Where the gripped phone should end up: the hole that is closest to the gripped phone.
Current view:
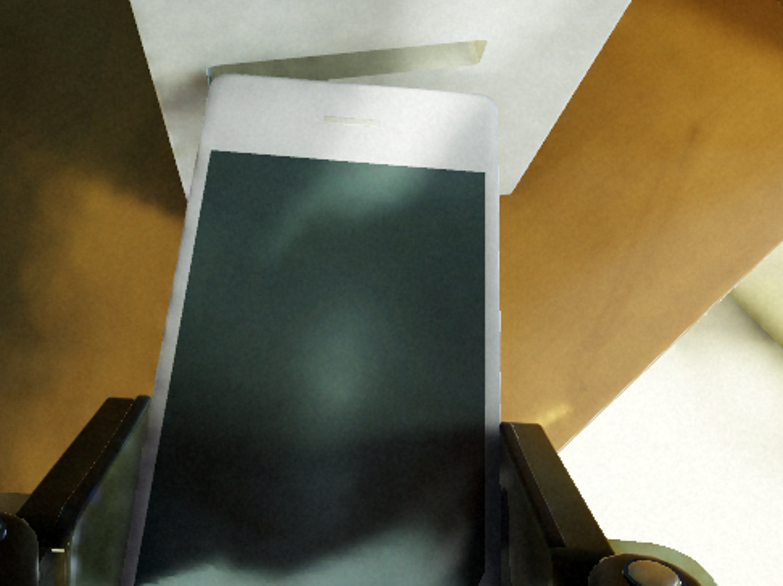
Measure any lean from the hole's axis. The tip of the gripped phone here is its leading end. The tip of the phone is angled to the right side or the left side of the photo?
It is angled to the right side.

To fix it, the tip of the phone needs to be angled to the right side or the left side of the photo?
It needs to be angled to the left side.

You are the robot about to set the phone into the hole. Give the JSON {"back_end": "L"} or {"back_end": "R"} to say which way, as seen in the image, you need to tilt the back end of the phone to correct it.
{"back_end": "R"}

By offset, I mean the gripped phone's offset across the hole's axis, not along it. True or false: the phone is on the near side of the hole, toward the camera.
True
